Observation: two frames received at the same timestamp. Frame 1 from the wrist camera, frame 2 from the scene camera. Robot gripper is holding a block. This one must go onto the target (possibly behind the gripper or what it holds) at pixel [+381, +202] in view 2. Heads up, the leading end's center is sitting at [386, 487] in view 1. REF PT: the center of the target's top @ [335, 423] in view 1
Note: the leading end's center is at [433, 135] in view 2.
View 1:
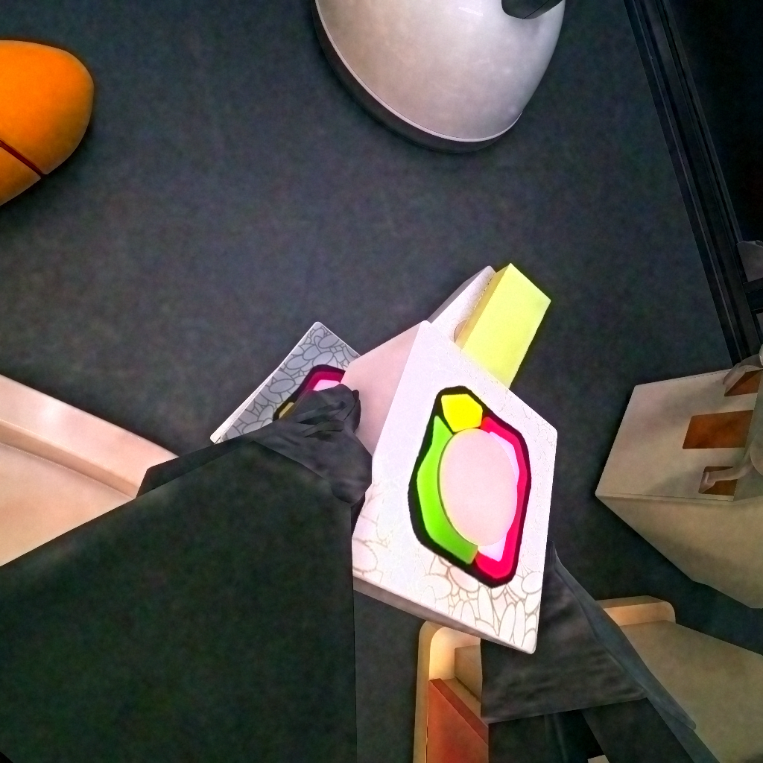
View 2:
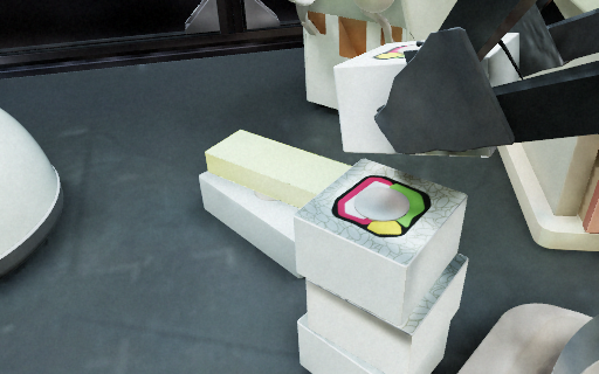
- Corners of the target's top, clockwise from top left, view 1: [317, 317], [429, 410], [353, 534], [216, 439]
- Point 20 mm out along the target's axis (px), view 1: [362, 416]
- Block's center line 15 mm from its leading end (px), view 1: [439, 482]
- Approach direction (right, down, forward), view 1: [-0.38, 0.16, 0.91]
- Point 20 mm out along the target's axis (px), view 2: [385, 142]
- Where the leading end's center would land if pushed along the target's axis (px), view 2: [426, 191]
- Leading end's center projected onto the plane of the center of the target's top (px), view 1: [356, 480]

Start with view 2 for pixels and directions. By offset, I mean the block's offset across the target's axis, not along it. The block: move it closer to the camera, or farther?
Closer

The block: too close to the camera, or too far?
Too far

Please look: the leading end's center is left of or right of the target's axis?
Right

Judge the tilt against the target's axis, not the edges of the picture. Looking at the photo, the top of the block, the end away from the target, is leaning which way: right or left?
left

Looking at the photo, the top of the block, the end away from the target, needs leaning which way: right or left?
right

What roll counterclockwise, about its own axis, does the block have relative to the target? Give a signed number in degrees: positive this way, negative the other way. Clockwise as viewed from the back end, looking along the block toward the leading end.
8

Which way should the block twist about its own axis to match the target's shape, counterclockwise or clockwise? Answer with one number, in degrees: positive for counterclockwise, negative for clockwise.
-8

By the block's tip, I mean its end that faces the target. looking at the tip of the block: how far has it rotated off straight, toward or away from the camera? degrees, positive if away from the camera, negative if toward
-12°

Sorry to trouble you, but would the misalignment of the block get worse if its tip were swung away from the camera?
No

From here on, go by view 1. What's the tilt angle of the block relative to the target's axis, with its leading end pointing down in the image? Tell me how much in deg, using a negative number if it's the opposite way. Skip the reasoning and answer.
7
